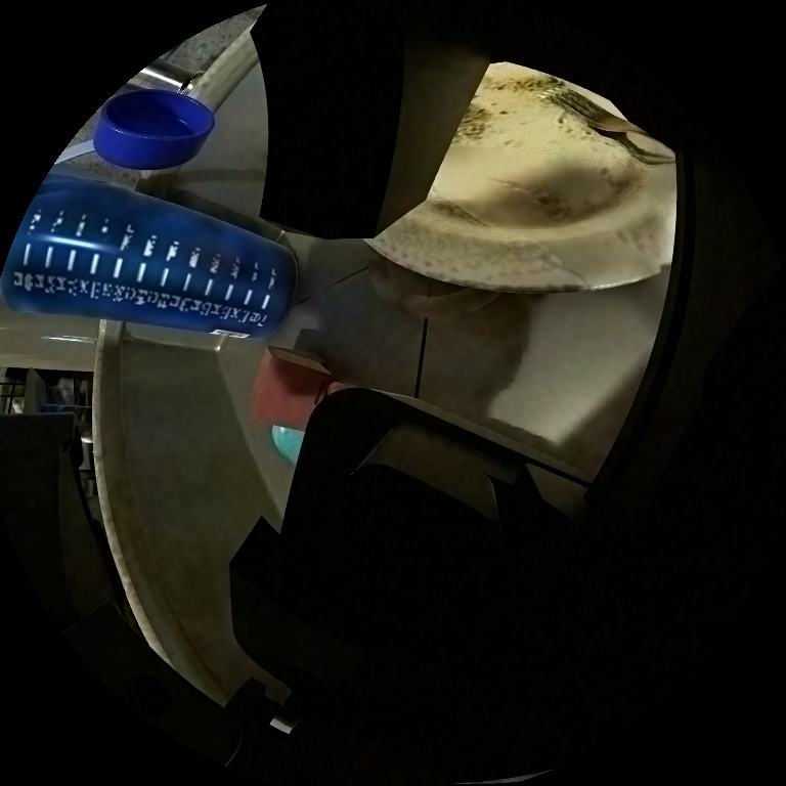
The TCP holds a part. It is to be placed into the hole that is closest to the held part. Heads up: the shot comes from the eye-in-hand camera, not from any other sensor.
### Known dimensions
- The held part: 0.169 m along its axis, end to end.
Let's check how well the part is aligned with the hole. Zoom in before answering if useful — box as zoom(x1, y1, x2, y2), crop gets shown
zoom(260, 330, 370, 440)
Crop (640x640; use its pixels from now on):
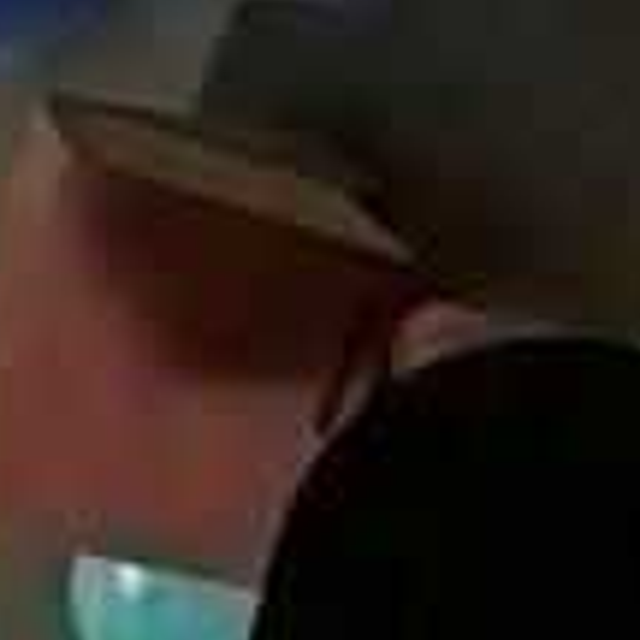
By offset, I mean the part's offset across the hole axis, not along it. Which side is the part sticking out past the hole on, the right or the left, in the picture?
right
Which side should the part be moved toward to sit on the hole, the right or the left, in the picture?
left
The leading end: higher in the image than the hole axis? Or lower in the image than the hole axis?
Higher
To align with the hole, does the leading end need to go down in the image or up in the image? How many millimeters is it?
Down, 6.0 mm
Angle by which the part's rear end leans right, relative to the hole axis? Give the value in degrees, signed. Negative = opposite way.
+7
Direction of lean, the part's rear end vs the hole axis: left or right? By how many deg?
Right, 7°
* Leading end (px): (401, 335)
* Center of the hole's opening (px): (344, 370)
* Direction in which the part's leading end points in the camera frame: [-0.60, -0.42, 0.68]
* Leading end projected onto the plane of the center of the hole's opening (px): (379, 311)
